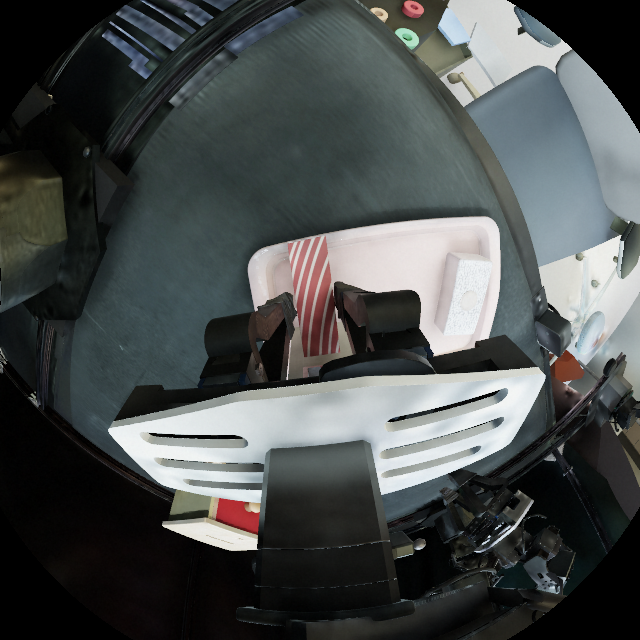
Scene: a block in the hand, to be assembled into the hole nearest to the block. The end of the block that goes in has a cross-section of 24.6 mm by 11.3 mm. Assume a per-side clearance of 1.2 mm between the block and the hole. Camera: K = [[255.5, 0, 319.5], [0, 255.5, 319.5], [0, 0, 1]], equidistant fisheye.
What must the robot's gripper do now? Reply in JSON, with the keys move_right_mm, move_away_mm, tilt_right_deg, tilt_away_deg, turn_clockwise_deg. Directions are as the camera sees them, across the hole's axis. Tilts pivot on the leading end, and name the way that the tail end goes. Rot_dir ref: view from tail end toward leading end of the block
{"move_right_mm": 2.3, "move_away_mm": -14.2, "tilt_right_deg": 1, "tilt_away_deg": -17, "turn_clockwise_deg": 1}
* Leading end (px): x=322, y=352
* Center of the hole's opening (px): x=328, y=372
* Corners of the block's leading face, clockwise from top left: x=304, y=352, x=338, y=347, x=340, y=352, x=304, y=357
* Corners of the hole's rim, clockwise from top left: x=307, y=368, x=347, y=363, x=350, y=376, x=307, y=381
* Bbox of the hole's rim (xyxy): [307, 363, 350, 381]
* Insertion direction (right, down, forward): [0.11, 0.87, 0.48]
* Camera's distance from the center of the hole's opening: 16.8 cm
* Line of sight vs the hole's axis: 50 deg
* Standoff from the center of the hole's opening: 6 mm
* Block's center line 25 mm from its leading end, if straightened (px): x=317, y=320
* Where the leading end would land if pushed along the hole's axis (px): x=323, y=359
